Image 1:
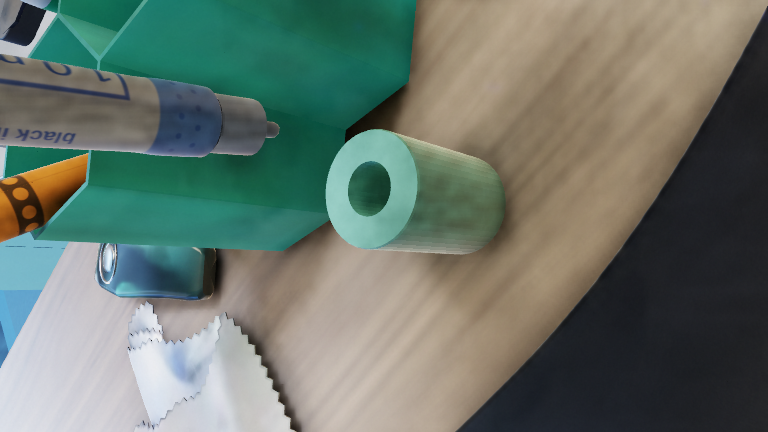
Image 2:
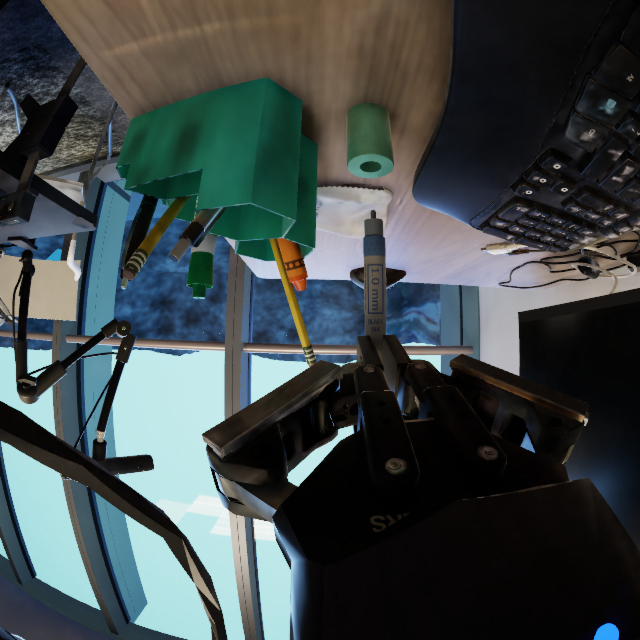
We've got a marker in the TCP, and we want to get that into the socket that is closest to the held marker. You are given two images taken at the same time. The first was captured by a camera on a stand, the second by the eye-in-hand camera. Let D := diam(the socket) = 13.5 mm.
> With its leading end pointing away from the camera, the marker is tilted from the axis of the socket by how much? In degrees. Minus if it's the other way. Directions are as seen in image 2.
-6
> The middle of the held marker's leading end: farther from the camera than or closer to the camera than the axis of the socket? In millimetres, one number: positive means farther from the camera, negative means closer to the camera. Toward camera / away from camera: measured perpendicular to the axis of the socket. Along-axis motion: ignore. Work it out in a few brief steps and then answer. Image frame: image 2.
Image 2: leading end at (373, 209), socket at (370, 166)
Image 1: leading end at (277, 130), socket at (368, 188)
Let g be the gap along the axis, d the offset away from image 2's camera, and s the offset to the right in image 2
s ≈ 0.3 mm
In image 2 it looks 24.1 mm out along the axis: 0.85 g + 0.53 d = 24.1
In image 1 it looks -8.0 mm across the axis (down is positive): 0.91 d + 0.42 s = -8.0
Solving: g = 33.9 mm, d = -8.9 mm
So: -8.9
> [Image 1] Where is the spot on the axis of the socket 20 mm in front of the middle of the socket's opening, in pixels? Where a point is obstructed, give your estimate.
(309, 178)
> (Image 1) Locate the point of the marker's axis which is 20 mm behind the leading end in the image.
(182, 119)
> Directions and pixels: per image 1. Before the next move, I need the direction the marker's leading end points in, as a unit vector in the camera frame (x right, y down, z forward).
[0.67, -0.02, 0.74]
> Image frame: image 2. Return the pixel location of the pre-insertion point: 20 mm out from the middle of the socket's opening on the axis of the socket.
(371, 194)
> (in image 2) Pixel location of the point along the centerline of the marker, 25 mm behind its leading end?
(374, 253)
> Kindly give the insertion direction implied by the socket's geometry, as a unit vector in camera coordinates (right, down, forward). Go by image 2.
[0.02, -1.00, 0.09]
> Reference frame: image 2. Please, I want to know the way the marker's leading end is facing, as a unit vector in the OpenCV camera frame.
[0.00, -1.00, -0.02]
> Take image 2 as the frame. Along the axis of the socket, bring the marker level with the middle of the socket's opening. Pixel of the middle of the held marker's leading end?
(370, 159)
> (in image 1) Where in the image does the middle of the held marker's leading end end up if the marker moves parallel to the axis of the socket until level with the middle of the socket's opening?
(387, 157)
